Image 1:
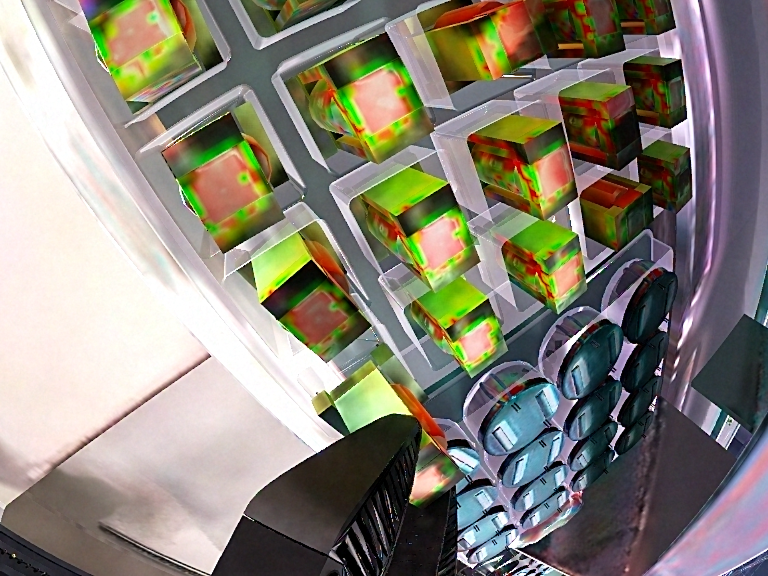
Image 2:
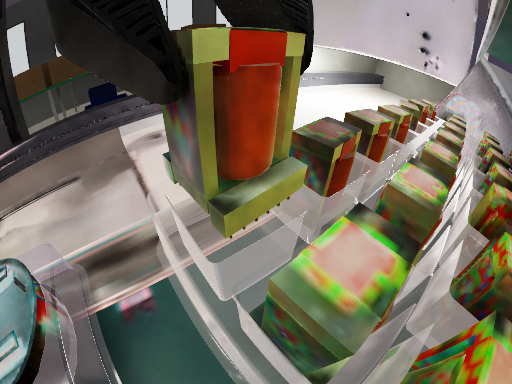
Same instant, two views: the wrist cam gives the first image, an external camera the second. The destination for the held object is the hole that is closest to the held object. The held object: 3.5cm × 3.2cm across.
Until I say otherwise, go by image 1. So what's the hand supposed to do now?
Tilt the held object's rear end 3° left, pivoting on its leading end. Turn it 6° clockwise, as seen from its rear end. Then guide it straight in.
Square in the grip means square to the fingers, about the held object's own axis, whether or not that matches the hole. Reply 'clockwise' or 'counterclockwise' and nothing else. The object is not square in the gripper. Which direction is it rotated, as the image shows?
counterclockwise
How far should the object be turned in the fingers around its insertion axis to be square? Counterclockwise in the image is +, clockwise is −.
-5°
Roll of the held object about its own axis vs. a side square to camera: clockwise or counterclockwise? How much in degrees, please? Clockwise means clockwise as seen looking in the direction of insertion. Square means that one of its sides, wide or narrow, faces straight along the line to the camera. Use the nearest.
counterclockwise, 8°
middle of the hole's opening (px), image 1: [360, 380]
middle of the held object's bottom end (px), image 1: [363, 385]
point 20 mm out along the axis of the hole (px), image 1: [377, 412]
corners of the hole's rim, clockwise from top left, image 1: [293, 376], [382, 321], [418, 383], [342, 430]
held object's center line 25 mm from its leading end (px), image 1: [389, 425]
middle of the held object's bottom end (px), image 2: [232, 191]
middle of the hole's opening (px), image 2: [232, 199]
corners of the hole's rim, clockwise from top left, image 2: [162, 190], [246, 159], [312, 208], [210, 266]
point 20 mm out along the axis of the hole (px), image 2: [230, 149]
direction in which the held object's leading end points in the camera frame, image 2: [-0.05, 0.74, 0.67]
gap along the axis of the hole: 3.4 mm
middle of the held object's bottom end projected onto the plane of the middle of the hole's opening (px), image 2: [232, 199]
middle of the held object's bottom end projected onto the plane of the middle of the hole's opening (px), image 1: [360, 380]
